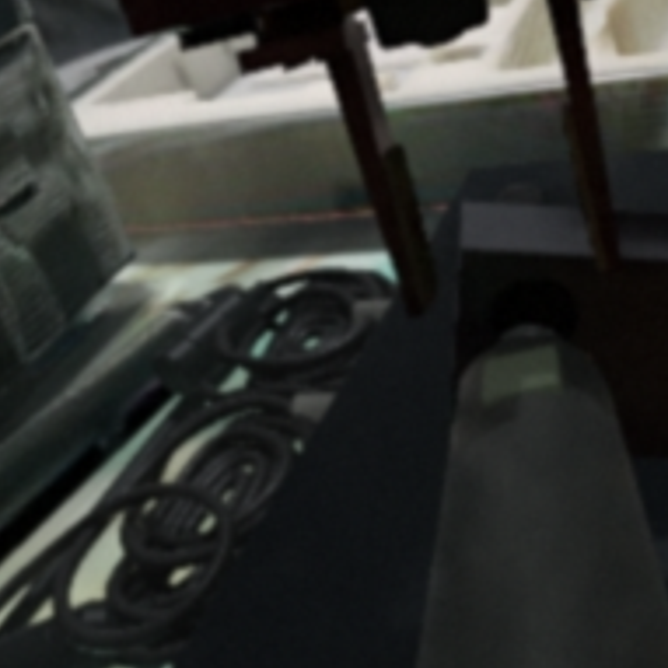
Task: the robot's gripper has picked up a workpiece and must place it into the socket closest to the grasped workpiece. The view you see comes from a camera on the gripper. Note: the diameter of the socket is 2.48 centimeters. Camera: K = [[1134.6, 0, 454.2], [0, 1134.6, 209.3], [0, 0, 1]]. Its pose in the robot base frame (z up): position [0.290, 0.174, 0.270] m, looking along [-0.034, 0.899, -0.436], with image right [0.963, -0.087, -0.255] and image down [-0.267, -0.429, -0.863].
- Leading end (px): [530, 364]
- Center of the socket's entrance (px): [533, 318]
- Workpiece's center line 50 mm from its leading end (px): [535, 439]
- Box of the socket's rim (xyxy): [488, 279, 579, 356]
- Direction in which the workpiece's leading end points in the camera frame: [0.04, -0.20, 0.98]
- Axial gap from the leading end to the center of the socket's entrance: 0.0133 m
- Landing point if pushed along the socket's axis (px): [528, 337]

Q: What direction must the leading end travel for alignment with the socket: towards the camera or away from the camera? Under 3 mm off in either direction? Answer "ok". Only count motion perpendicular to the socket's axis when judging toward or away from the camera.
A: Towards

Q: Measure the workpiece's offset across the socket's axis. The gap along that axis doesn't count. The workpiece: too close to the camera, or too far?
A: Too far

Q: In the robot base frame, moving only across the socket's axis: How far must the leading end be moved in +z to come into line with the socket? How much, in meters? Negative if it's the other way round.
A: 0.0057

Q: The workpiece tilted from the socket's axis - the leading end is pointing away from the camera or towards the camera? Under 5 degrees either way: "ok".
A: Away

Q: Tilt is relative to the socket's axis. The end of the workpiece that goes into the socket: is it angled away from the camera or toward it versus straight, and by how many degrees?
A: Away from the camera, 16°

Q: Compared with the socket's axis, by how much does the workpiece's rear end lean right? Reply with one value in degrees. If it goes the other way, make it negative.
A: 0

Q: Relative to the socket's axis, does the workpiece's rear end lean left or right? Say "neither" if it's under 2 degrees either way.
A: neither

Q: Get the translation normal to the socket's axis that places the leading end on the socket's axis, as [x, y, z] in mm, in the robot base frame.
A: [2.8, -0.3, 5.7]

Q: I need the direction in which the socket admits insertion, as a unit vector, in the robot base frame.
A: [0.10, 0.99, 0.00]

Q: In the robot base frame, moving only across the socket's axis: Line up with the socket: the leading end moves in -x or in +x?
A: +x

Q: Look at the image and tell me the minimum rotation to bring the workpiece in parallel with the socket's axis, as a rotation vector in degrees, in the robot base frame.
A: [15, -2, -2]

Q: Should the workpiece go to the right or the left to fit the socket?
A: It should go to the right.
